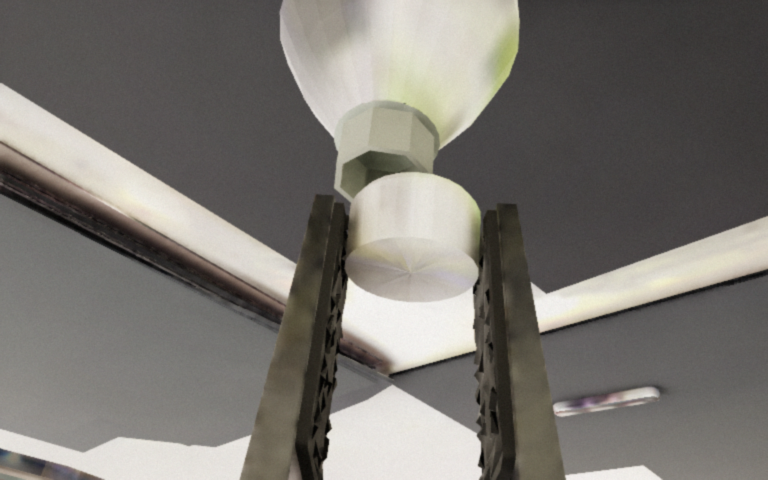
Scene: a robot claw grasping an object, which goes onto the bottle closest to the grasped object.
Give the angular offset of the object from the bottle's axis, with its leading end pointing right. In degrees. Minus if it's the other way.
0
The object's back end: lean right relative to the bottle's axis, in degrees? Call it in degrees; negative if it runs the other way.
0
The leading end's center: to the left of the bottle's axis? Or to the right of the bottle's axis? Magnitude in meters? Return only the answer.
0.0079 m right
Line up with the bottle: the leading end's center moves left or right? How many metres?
0.0079 m left
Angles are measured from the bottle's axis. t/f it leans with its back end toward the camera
false
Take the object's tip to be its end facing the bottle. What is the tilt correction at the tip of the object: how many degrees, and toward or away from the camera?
5° away from the camera
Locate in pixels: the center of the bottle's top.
(382, 181)
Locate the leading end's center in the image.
(415, 208)
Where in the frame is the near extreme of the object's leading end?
(420, 169)
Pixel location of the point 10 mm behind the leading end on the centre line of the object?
(412, 246)
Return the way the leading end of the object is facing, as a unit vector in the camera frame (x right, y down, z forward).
[0.08, -0.85, 0.53]
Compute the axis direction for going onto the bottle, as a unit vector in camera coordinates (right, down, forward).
[0.08, -0.79, 0.60]
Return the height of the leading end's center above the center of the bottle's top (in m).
0.0074
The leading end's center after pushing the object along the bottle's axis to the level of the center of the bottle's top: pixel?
(416, 184)
